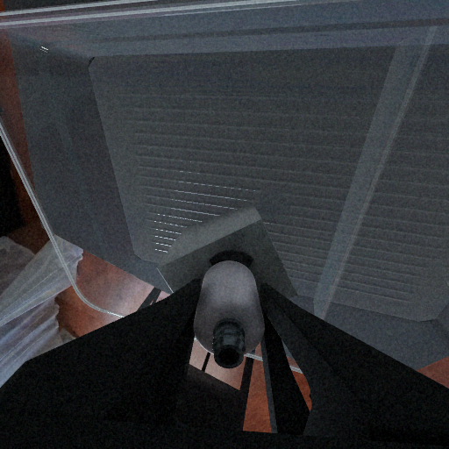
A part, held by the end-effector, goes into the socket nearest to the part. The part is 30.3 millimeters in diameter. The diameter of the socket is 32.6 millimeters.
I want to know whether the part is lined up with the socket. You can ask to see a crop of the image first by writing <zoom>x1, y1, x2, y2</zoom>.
<zoom>130, 220, 330, 420</zoom>
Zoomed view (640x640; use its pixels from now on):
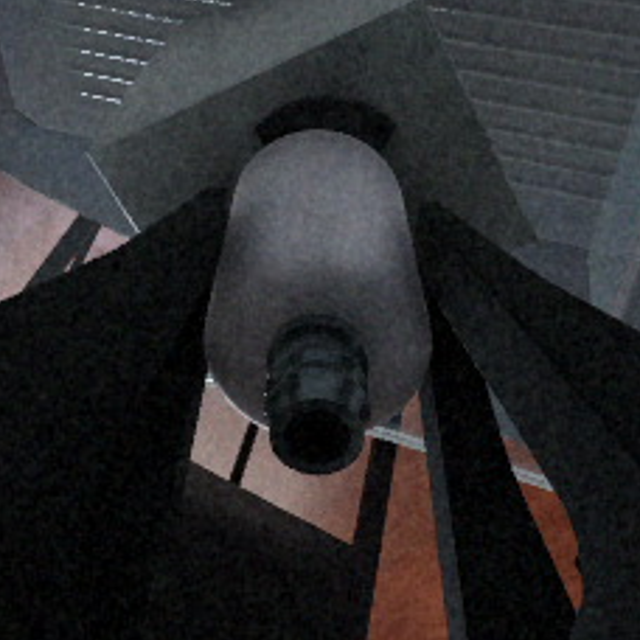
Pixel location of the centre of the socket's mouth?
(327, 178)
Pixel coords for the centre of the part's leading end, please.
(317, 202)
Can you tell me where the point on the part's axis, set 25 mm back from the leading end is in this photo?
(317, 291)
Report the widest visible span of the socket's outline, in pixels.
178
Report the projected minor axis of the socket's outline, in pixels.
159
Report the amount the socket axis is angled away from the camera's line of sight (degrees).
29
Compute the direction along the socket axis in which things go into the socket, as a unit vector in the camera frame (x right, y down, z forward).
[0.01, -0.27, 0.96]
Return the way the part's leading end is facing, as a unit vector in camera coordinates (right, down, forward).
[0.02, -0.26, 0.96]
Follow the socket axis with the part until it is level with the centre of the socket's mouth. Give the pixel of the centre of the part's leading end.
(317, 199)
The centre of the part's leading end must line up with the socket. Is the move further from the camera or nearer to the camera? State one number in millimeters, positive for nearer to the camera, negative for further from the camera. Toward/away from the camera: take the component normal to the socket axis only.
+4.3
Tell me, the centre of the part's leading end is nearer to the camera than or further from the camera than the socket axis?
further
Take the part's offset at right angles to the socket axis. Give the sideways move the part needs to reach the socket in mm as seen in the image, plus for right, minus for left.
+1.8 mm
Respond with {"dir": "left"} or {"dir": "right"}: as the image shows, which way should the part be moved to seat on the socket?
{"dir": "right"}
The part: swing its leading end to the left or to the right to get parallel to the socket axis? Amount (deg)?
0 deg
